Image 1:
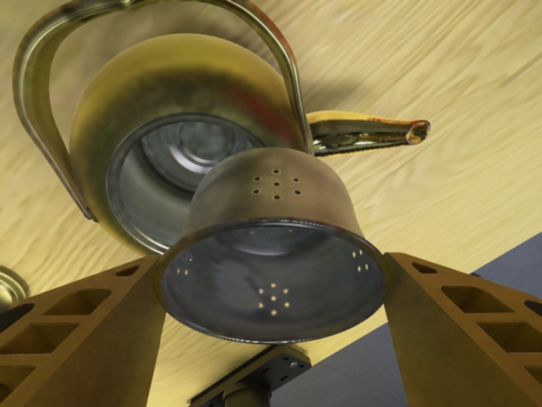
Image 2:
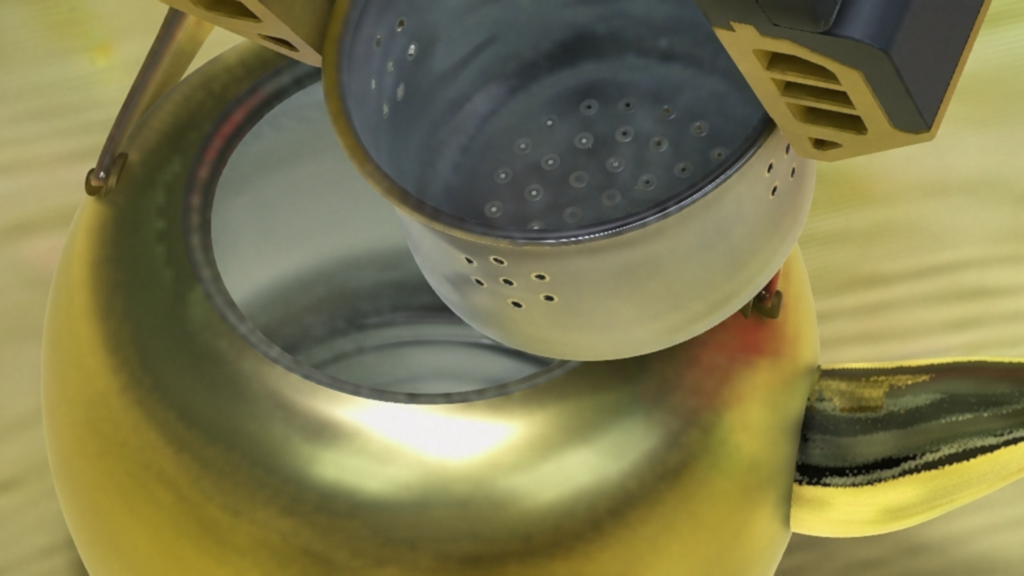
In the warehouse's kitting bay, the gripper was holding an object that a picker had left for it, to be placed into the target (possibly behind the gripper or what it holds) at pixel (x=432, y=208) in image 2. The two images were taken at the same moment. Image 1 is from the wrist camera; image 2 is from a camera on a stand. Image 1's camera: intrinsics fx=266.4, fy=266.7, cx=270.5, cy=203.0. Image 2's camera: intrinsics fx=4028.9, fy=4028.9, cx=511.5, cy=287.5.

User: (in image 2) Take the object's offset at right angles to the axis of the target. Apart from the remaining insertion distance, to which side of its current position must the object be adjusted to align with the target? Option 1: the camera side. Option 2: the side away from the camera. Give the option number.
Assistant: 2

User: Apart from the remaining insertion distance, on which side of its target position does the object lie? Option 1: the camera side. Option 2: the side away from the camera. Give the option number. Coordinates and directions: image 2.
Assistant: 1

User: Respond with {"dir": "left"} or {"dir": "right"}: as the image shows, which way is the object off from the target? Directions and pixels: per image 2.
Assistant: {"dir": "right"}

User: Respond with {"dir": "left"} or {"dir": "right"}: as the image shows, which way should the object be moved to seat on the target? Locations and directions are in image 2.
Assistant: {"dir": "left"}

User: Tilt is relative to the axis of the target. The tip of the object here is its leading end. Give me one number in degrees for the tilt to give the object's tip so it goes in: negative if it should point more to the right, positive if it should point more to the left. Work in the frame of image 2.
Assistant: +12°

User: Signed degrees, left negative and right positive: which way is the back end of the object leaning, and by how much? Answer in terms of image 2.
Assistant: -12°

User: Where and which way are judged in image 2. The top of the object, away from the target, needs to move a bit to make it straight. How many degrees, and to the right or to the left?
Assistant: 12° to the right

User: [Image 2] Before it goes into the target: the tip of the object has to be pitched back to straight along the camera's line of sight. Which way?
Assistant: Toward the lens

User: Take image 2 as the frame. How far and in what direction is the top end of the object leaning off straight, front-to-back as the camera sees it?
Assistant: 6° toward the camera
